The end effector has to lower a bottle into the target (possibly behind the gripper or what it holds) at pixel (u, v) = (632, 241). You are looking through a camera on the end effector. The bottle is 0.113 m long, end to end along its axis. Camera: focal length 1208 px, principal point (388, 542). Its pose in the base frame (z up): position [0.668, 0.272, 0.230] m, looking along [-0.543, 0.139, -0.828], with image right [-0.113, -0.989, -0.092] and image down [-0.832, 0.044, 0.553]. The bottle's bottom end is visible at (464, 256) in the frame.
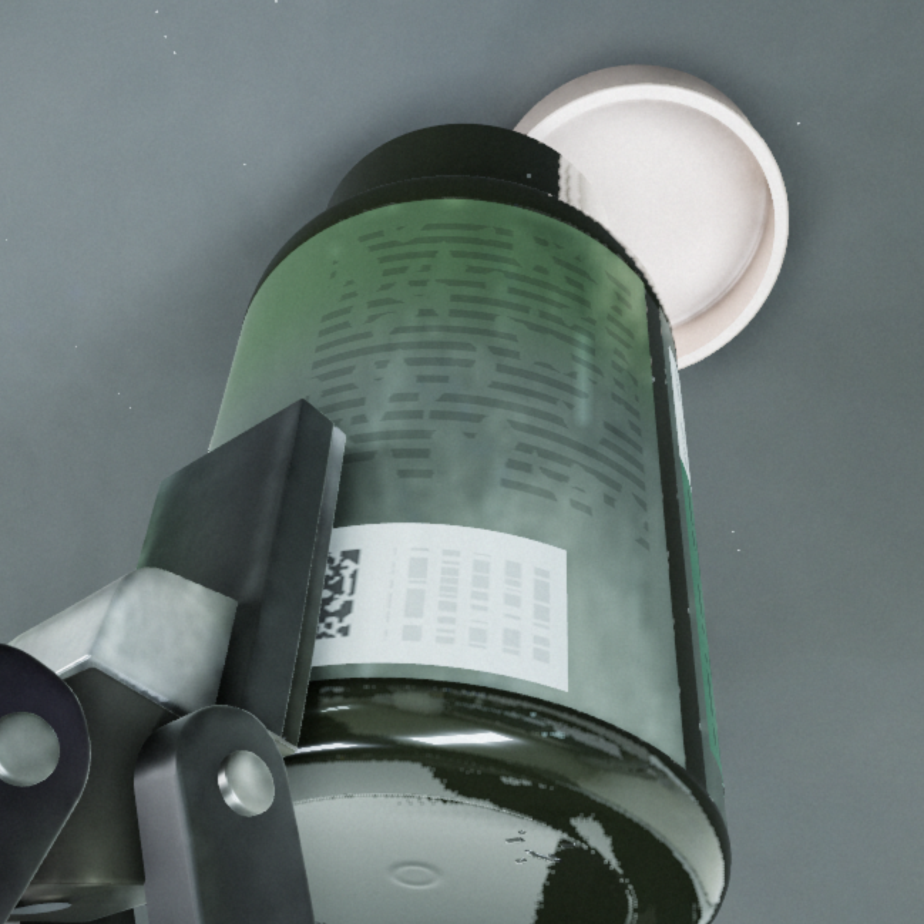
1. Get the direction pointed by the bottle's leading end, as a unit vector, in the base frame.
[0.25, -0.03, -0.97]
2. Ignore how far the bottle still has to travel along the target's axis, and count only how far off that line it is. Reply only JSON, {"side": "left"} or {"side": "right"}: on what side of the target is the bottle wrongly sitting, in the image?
{"side": "left"}
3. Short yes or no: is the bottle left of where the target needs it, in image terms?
Yes
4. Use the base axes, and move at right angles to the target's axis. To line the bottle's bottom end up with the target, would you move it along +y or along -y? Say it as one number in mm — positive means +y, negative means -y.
-28.5
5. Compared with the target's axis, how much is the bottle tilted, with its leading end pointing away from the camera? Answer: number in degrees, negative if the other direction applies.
-14.4
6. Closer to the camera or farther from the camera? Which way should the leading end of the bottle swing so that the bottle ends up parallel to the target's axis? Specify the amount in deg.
farther, 14.4 deg
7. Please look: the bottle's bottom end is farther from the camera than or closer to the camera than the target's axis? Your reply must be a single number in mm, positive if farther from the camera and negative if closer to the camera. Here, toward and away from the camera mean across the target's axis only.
-7.0
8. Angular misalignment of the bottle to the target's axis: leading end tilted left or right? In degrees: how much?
right, 1.8 deg
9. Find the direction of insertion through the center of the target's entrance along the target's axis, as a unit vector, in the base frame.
[0.00, 0.00, -1.00]
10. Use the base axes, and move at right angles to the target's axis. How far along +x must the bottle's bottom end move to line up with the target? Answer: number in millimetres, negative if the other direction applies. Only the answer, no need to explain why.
-6.6
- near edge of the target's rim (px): (629, 97)
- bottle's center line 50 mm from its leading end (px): (447, 471)
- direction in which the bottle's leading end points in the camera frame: [0.09, -0.74, 0.66]
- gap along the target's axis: 19.6 mm
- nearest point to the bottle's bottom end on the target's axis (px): (641, 282)
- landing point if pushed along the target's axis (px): (468, 217)
